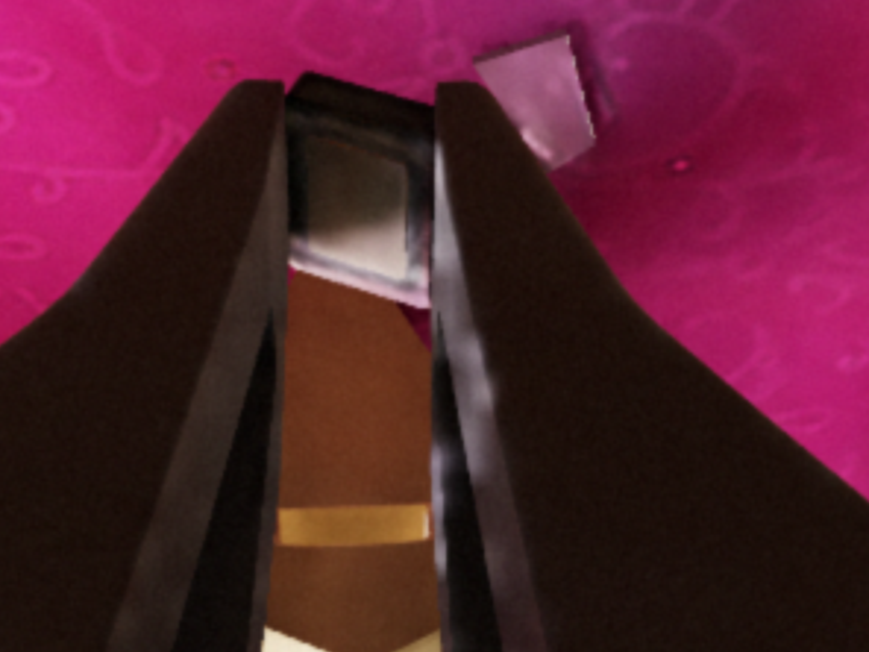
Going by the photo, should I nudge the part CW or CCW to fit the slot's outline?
Nudge it 28° CCW.

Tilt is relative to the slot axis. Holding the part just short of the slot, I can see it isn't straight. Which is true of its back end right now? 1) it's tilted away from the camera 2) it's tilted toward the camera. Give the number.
2

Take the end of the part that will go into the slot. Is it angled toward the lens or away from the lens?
Away from the lens

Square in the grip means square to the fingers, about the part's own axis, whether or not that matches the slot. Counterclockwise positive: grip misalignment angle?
-23°

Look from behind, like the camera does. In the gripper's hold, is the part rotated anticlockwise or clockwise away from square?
It's rotated clockwise by 23 degrees.

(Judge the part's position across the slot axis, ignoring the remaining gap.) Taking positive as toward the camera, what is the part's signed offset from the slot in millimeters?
+1.8 mm

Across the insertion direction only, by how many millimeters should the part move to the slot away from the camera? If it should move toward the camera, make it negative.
+1.8 mm
